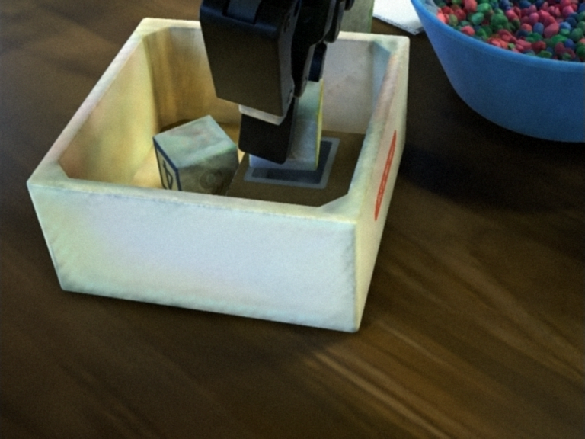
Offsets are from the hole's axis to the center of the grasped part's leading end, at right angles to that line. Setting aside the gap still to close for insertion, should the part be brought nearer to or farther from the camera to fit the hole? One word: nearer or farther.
nearer
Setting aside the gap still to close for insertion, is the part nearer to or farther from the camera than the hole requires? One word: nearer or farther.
farther
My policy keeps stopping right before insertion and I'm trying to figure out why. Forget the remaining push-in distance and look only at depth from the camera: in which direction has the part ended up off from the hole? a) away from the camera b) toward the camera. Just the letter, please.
a
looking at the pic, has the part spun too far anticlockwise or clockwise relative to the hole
anticlockwise
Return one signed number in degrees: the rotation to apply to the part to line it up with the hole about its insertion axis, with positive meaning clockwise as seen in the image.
7
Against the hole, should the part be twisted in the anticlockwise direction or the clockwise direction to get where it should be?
clockwise
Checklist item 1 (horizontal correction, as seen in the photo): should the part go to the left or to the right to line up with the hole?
Right
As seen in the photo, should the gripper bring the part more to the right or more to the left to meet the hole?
It should bring it more to the right.
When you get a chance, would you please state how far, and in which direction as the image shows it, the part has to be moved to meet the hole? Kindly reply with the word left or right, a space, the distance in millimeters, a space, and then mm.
right 2 mm
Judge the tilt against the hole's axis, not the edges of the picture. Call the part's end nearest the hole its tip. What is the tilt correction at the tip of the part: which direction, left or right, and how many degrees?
Right, 2°
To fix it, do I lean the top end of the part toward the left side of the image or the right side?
Left side
